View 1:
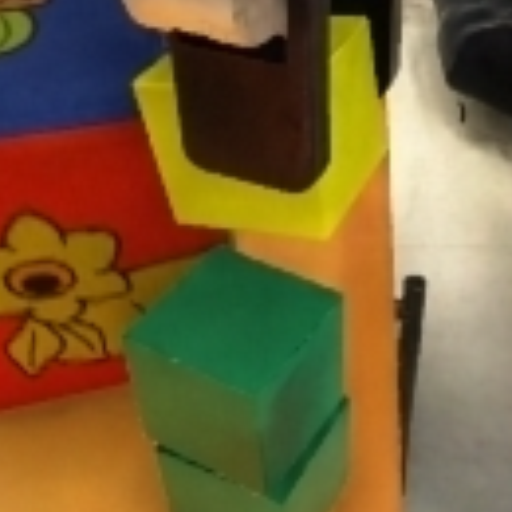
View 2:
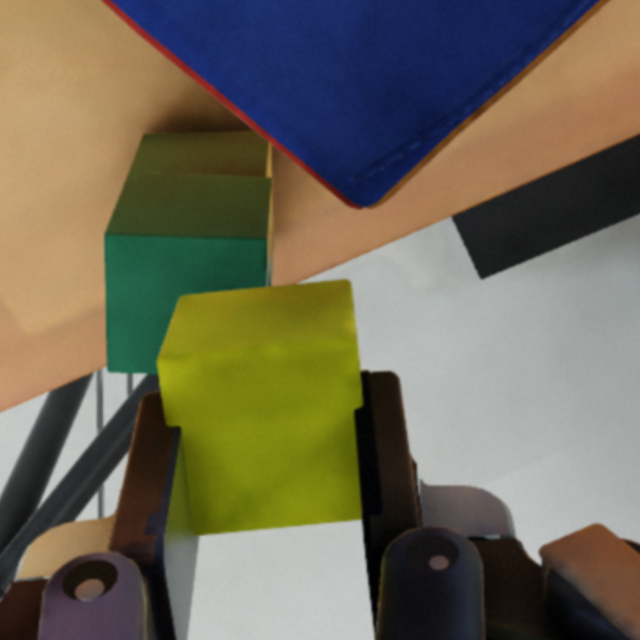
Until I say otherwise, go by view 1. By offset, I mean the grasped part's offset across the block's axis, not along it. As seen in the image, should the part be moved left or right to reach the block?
Left

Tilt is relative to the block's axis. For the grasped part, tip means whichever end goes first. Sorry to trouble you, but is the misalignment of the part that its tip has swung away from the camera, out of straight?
No

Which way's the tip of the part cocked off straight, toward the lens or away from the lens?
Toward

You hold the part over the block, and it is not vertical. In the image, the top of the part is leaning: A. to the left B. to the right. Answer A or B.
A

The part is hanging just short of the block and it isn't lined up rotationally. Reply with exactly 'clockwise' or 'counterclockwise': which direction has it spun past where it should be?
counterclockwise

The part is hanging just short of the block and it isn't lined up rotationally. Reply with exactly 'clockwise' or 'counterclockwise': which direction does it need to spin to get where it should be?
clockwise

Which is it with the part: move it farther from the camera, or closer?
Move it closer to the camera, 13 mm.

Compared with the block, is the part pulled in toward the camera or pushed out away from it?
Pushed out

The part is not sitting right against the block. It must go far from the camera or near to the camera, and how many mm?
Near to the camera, by 13 mm.
